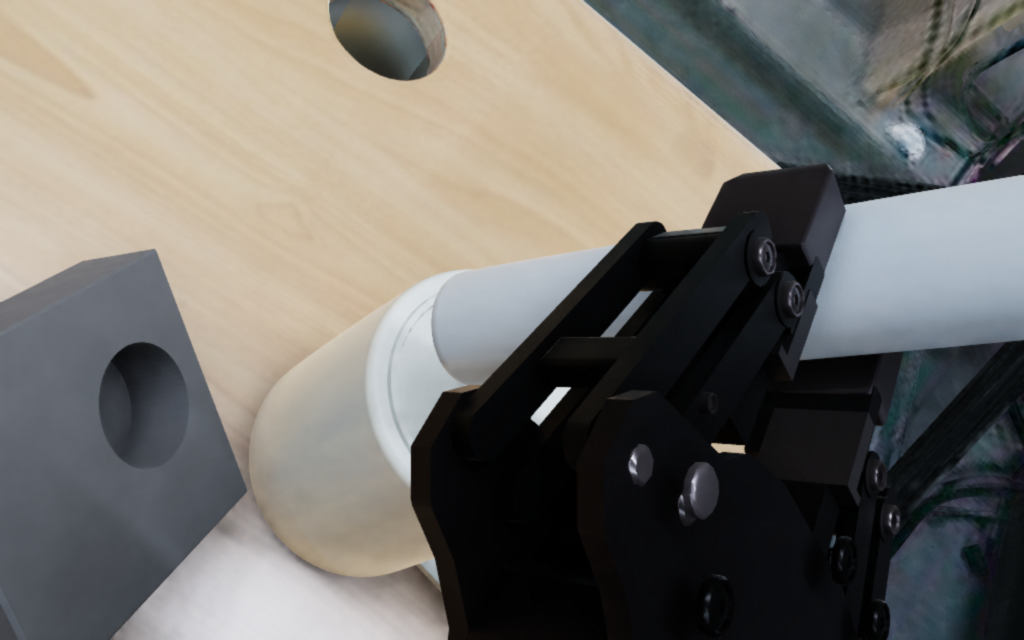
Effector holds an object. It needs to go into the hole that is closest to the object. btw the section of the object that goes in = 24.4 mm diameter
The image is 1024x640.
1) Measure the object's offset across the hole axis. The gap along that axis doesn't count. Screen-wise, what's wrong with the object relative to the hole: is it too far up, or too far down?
It's too far up on the screen.

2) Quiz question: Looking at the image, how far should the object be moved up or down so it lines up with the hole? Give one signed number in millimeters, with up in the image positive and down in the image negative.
-9 mm

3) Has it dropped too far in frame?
No

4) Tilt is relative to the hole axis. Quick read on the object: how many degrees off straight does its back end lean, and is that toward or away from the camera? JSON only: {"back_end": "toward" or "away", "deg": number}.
{"back_end": "toward", "deg": 17.0}
